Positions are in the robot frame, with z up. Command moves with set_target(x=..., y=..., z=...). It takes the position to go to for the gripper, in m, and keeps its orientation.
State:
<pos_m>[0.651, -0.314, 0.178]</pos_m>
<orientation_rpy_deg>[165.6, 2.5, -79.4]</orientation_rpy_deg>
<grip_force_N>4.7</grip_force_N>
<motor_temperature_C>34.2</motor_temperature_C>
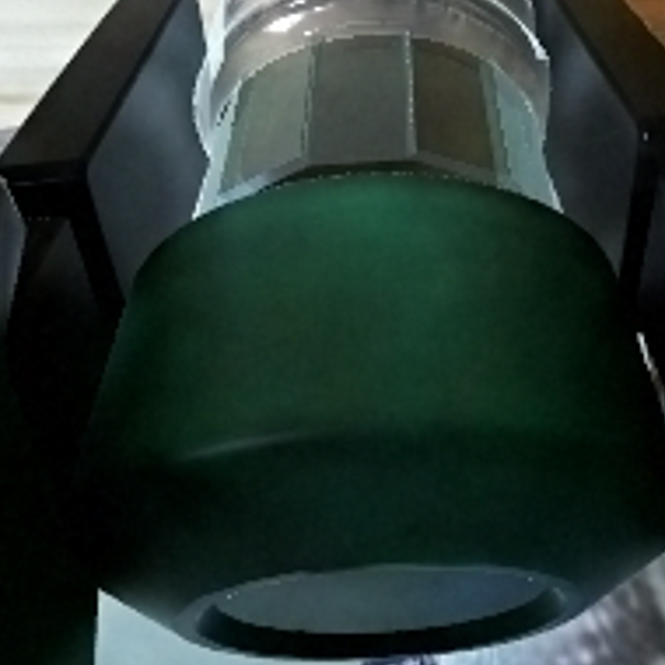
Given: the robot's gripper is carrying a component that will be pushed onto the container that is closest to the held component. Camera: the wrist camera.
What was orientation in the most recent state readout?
[165.6, 2.5, -79.4]
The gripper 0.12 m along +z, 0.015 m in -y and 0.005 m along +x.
set_target(x=0.656, y=-0.329, z=0.298)
